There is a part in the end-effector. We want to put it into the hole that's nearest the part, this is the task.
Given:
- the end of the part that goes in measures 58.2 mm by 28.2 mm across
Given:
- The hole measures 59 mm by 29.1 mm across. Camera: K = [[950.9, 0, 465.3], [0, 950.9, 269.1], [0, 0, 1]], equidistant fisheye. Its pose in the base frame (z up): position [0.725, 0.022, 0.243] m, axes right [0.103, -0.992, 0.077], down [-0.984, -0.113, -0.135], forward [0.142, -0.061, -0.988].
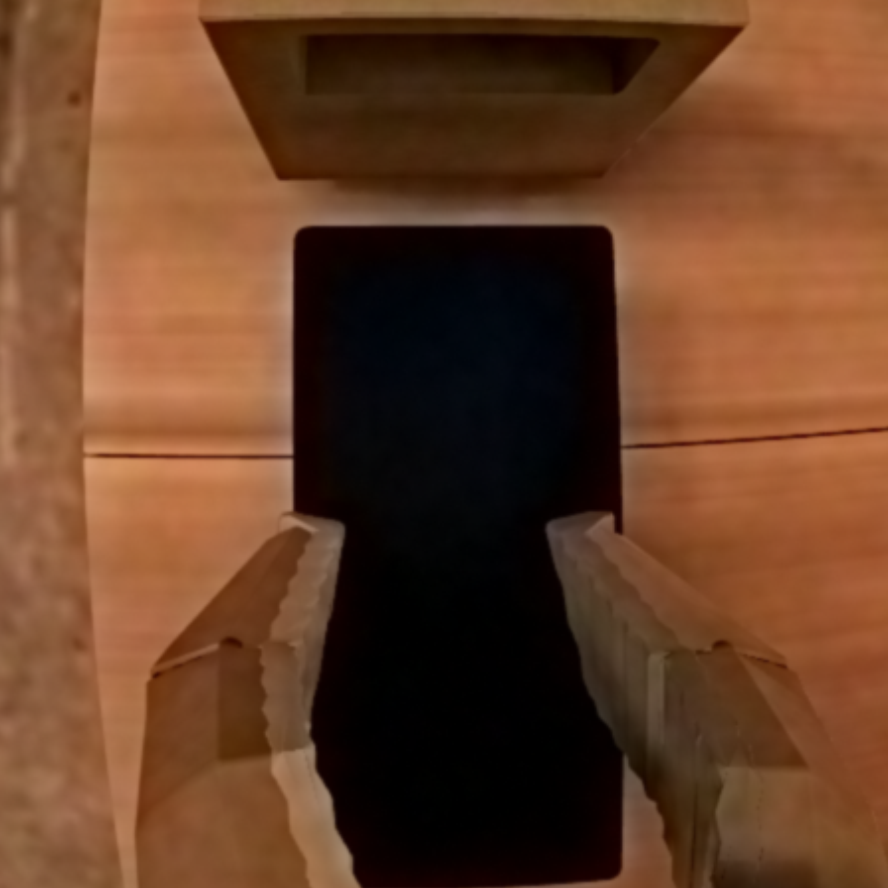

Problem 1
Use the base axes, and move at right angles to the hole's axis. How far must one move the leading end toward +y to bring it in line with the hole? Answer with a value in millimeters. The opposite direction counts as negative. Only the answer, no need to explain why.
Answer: -1.7
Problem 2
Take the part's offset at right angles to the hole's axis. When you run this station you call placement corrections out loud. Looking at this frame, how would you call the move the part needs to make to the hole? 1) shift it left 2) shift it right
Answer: 2
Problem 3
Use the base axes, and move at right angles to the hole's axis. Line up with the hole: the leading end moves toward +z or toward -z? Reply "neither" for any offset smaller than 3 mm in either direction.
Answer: +z
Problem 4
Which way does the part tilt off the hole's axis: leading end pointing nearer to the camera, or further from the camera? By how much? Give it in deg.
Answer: 0°
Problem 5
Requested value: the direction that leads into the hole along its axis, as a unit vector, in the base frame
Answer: [0.99, 0.13, 0.00]
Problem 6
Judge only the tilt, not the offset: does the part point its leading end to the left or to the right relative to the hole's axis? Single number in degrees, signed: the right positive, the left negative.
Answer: 0
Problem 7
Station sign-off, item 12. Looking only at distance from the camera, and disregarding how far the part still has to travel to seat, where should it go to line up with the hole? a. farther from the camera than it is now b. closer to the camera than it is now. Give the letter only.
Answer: b
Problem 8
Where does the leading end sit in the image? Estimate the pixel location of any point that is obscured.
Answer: (451, 236)
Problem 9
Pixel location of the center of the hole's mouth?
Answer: (469, 66)
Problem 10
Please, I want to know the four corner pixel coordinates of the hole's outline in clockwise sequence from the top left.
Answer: (283, 35), (663, 38), (620, 95), (299, 94)
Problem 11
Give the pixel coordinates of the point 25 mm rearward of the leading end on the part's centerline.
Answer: (453, 367)
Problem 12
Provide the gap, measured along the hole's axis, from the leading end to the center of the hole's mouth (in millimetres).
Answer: 23.8 mm
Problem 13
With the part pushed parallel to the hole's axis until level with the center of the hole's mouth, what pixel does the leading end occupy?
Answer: (448, 116)
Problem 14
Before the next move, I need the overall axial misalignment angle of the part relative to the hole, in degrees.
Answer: 1°
